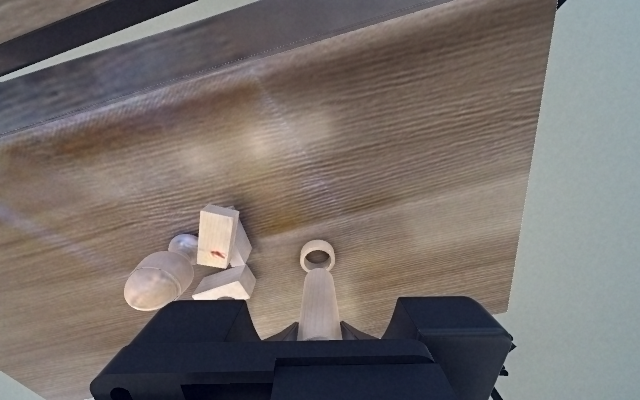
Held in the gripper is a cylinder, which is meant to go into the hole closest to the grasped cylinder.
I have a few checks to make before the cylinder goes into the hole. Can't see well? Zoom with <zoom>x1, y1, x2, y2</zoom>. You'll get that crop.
<zoom>170, 170, 400, 400</zoom>
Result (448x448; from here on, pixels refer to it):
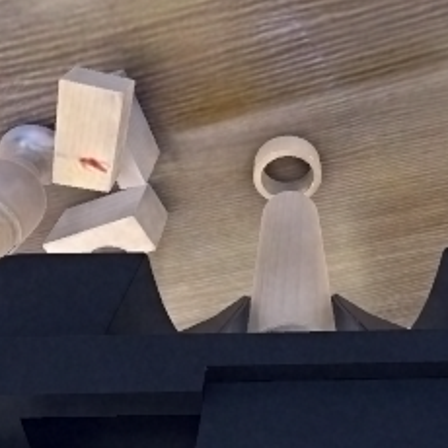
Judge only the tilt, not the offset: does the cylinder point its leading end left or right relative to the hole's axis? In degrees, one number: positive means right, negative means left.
1
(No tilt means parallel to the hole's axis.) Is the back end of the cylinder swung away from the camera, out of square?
No
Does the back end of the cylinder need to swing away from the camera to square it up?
Yes
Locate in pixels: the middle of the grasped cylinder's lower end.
(290,218)
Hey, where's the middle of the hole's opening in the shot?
(287,177)
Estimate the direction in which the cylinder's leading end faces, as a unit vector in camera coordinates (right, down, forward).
[-0.01, -0.10, 1.00]
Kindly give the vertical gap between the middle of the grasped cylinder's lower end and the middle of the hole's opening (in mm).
32 mm
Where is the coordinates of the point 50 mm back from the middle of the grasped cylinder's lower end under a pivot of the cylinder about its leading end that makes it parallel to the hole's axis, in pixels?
(294,309)
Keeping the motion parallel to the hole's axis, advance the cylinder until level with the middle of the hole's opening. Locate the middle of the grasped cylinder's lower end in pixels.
(288,177)
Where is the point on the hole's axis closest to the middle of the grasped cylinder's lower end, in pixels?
(289,218)
